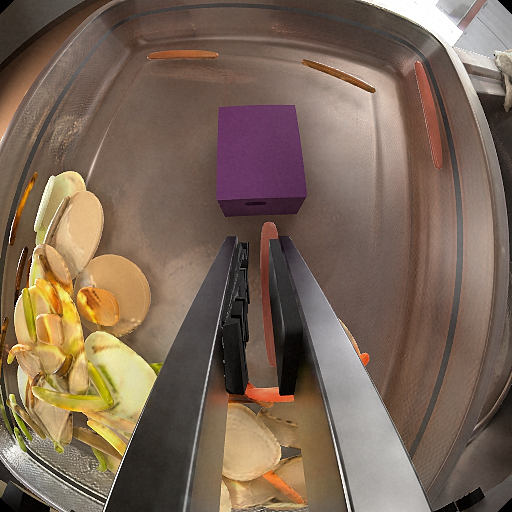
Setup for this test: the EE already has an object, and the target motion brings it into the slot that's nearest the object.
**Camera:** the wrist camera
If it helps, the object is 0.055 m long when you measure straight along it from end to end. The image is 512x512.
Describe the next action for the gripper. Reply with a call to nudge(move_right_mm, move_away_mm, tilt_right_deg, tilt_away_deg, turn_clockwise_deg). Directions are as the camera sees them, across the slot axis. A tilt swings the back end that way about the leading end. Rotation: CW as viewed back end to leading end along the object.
nudge(-4.6, 1.4, -1, -1, 0)
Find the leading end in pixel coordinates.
(268, 221)
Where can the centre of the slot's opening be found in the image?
(255, 203)
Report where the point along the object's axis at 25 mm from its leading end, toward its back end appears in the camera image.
(272, 289)
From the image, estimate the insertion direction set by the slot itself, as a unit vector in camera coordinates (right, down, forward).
[-0.04, -0.99, 0.11]
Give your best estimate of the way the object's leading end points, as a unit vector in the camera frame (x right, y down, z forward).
[-0.05, -0.99, 0.09]
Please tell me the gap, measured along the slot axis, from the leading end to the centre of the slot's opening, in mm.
8
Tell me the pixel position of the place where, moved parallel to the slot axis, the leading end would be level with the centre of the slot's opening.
(267, 201)
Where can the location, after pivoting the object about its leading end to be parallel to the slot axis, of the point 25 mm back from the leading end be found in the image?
(272, 289)
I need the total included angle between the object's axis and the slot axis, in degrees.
1
